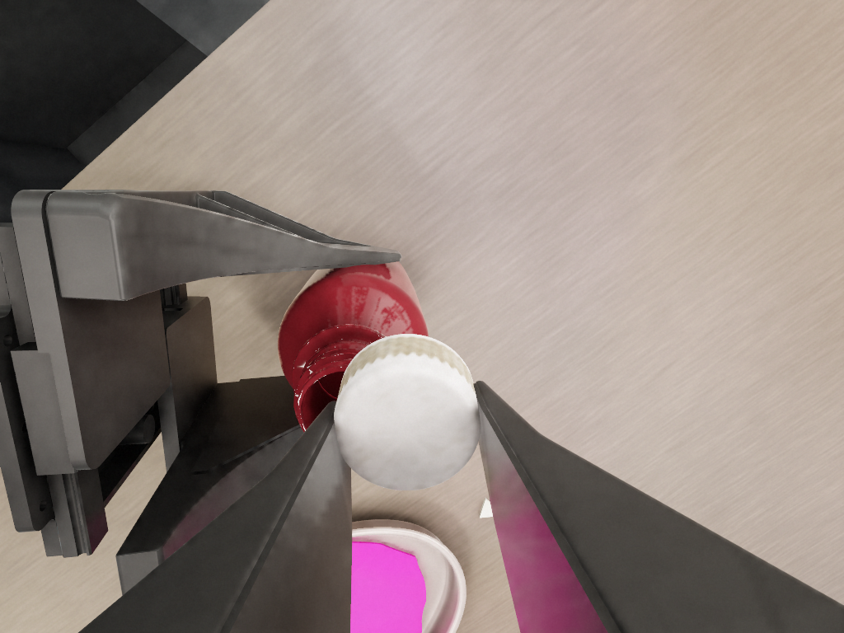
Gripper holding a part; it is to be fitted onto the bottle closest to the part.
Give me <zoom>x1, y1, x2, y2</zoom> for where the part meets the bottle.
<zoom>190, 240, 520, 570</zoom>
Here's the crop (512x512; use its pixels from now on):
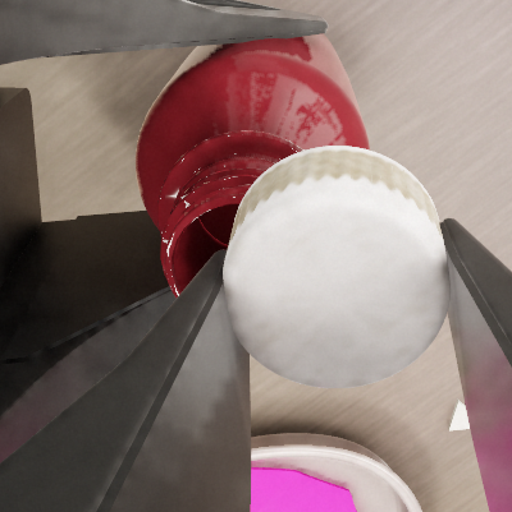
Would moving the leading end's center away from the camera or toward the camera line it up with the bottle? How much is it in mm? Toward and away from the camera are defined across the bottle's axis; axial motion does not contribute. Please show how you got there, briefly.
Leading end at (337, 240), bottle at (239, 265)
Gap along the axis ≈ 11.5 mm
Pushed straight on, it lands at (332, 209)
Its miss has a component of 55.9 px toward the camera
Scale that way ≈ 5.63 px/mm
Offset = 55.9 / 5.63 = 9.9 mm
So: Away, 9.9 mm
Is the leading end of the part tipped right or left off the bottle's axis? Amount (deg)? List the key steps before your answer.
Leading end at (337, 240)
10 mm back along its center line: (337, 278)
If it were straight, that would be at (341, 273)
The difference has a component of 4.2 px left
At about 7.52 px/mm, that's 4.2 / 7.52 = 0.6 mm
Its rear end leans asin(0.6 / 10) = 3° that way, so its leading end points right
So: Right, 3 degrees
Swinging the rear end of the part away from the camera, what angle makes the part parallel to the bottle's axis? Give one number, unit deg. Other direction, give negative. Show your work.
Leading end at (337, 240)
10 mm back along its center line: (337, 278)
If it were straight, that would be at (341, 273)
The difference has a component of 5.2 px away from the camera
At about 6.81 px/mm, that's 5.2 / 6.81 = 0.8 mm
Its rear end leans asin(0.8 / 10) = 5° that way, so its leading end points toward the camera
So: -5
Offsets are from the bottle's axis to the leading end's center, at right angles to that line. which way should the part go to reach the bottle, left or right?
left
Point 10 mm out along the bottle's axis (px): (234, 296)
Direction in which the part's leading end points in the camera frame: [-0.03, -0.34, 0.94]
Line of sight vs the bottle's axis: 27 degrees
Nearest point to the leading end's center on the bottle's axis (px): (234, 301)
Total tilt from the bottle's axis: 5 degrees
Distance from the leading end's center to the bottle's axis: 17.9 mm
